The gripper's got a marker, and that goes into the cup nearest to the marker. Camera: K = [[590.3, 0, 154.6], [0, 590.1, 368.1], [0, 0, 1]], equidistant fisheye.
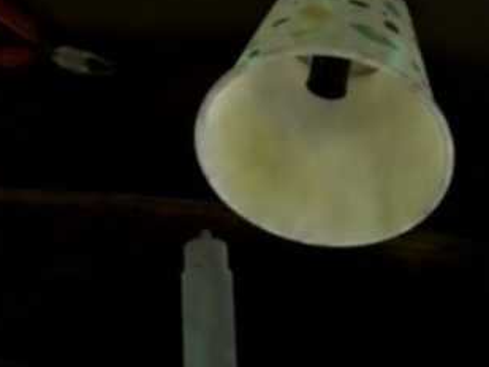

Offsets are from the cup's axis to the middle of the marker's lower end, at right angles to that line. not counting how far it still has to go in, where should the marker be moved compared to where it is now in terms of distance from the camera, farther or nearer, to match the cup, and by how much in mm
nearer, 15.9 mm

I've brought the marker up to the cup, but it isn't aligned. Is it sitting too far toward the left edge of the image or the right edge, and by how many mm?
The left edge, 32.9 mm

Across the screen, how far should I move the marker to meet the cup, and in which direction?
32.9 mm to the right

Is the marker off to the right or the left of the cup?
It's off to the left.

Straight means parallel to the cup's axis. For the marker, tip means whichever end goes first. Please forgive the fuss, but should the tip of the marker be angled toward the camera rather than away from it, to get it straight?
No

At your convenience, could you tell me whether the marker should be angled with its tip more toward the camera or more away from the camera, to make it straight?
Away

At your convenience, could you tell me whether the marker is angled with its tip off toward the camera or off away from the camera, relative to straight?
Toward

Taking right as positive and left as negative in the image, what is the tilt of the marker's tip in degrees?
-16°
